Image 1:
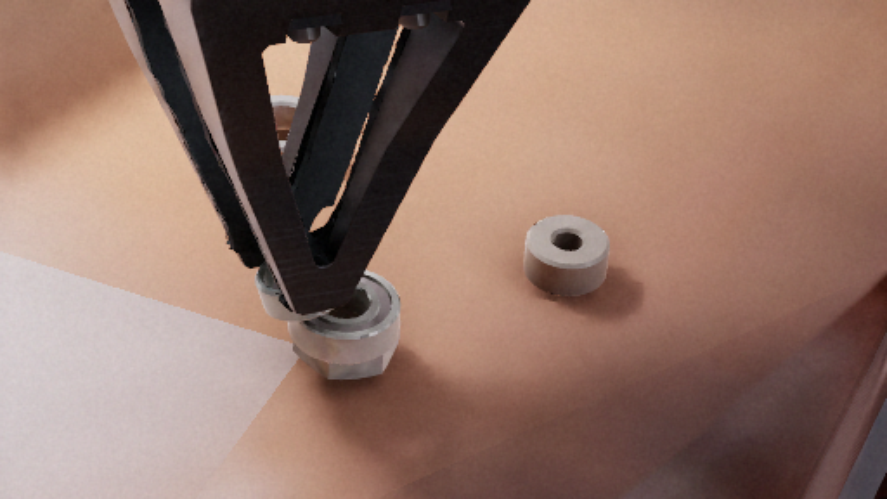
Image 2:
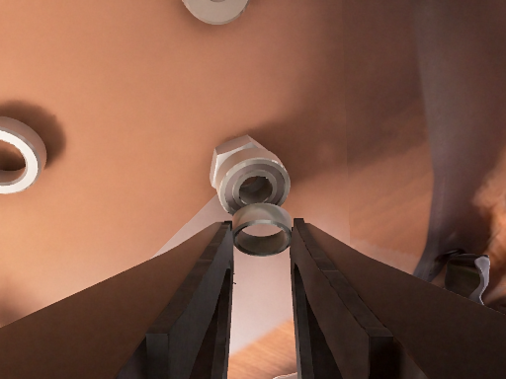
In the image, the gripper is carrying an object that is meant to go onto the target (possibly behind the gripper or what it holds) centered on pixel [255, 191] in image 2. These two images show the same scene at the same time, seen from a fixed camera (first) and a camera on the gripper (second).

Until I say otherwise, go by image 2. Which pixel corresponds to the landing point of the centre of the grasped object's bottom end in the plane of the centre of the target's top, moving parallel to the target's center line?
(258, 212)
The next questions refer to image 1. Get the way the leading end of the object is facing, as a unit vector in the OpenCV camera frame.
[0.26, 0.81, 0.53]
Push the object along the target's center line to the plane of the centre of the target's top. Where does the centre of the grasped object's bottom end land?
(308, 312)
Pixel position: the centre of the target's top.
(344, 300)
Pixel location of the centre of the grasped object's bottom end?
(309, 295)
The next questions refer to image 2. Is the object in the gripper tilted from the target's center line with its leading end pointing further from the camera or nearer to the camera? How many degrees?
Nearer, 10°
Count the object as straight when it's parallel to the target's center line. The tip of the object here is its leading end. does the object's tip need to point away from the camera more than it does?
yes
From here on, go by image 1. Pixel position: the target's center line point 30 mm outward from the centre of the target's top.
(350, 175)
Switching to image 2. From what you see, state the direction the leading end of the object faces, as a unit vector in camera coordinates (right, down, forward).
[0.00, -0.73, 0.68]
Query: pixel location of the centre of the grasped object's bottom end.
(261, 221)
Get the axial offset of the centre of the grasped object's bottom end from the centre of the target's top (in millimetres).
4.2 mm
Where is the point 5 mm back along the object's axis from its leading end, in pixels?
(261, 234)
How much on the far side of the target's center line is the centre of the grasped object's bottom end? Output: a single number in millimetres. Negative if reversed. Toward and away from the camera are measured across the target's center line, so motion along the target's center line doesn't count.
7.9
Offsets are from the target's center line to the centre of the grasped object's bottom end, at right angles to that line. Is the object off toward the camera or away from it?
away
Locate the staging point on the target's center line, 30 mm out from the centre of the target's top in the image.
(285, 262)
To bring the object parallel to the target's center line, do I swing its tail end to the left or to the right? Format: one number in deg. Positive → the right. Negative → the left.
16
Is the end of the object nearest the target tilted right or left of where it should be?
right
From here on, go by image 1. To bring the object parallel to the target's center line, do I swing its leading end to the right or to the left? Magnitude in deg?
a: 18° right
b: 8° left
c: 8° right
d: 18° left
d
